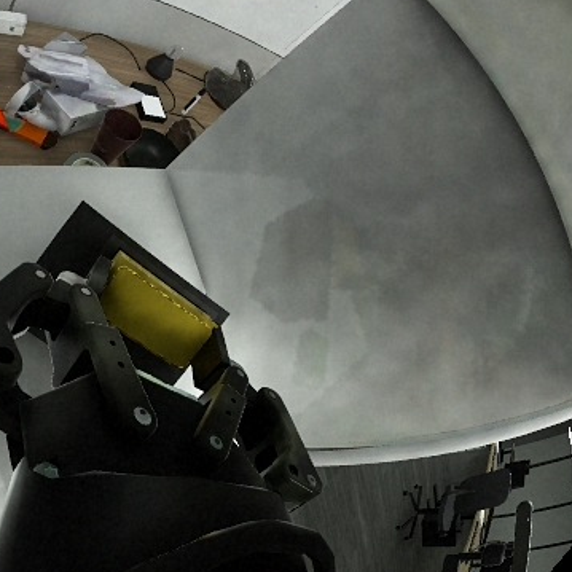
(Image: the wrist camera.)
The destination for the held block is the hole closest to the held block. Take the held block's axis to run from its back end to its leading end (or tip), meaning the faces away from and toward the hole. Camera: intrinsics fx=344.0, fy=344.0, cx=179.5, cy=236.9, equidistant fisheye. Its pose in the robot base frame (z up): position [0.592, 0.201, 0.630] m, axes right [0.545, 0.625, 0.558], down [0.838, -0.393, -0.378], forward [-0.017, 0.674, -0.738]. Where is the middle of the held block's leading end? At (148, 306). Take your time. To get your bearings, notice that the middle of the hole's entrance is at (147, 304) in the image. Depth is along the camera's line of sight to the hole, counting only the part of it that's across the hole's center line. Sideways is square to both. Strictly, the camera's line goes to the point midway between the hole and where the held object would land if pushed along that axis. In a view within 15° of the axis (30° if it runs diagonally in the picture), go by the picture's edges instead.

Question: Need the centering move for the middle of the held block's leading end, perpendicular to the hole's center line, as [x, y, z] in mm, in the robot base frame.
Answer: [-0.1, 0.0, 0.0]

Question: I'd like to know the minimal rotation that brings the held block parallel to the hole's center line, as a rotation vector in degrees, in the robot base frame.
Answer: [-3, 0, 1]

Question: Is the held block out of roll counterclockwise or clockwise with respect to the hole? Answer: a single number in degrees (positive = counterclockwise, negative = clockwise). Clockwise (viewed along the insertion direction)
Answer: 0
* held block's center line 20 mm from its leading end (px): (153, 318)
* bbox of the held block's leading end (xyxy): [85, 250, 208, 356]
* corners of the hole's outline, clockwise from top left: (119, 247), (206, 312), (173, 355), (83, 294)
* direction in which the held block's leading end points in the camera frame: [-0.20, -0.10, 0.97]

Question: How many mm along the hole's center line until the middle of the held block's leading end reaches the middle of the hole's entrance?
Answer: Hard to tell at this size: probably 1 to 21 mm. A closer look would settle it.
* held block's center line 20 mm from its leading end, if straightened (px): (155, 317)
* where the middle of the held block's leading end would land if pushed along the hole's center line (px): (147, 304)
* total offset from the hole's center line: 0 mm
